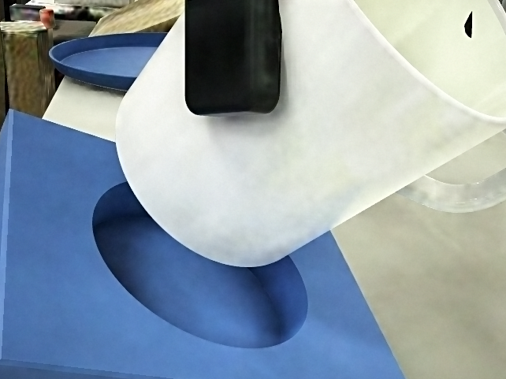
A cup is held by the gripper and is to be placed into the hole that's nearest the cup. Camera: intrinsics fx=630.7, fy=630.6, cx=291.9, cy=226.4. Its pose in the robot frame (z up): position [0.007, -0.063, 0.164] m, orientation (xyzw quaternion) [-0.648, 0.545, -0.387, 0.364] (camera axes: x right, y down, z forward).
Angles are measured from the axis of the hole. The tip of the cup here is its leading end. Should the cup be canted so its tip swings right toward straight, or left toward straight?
Right

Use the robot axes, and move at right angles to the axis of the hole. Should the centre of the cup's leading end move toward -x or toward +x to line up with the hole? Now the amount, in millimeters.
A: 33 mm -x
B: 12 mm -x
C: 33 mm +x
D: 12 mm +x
B

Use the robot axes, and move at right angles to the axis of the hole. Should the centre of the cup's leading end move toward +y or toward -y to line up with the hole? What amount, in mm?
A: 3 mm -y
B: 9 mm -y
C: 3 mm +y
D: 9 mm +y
B

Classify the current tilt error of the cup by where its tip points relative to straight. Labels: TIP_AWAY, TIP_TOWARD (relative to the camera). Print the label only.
TIP_AWAY

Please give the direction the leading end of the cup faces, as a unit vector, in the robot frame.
[0.33, 0.59, -0.74]

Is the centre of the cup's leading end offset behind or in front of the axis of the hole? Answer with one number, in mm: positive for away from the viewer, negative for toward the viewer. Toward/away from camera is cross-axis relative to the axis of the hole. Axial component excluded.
12

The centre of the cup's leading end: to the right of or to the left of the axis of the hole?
Left

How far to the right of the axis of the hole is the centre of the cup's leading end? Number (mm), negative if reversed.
-11

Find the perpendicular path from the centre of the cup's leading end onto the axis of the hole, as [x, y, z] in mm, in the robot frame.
[-11.8, -9.4, -5.1]

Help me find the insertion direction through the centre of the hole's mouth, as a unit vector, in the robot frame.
[0.04, 0.43, -0.90]

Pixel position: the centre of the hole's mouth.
(207, 255)

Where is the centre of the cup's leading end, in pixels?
(218, 166)

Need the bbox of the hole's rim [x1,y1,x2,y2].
[92, 179, 307, 348]

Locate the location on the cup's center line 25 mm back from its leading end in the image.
(269, 119)

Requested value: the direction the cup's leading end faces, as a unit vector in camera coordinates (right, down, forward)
[-0.62, 0.44, 0.65]

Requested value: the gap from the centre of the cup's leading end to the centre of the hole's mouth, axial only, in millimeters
21

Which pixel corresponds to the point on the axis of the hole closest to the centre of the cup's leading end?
(242, 202)

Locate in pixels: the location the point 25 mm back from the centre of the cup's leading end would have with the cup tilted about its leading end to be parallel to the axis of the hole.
(260, 96)

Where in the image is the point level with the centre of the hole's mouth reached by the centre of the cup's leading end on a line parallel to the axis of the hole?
(187, 218)

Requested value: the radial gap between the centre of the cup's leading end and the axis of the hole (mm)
16

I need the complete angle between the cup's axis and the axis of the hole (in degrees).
20.9
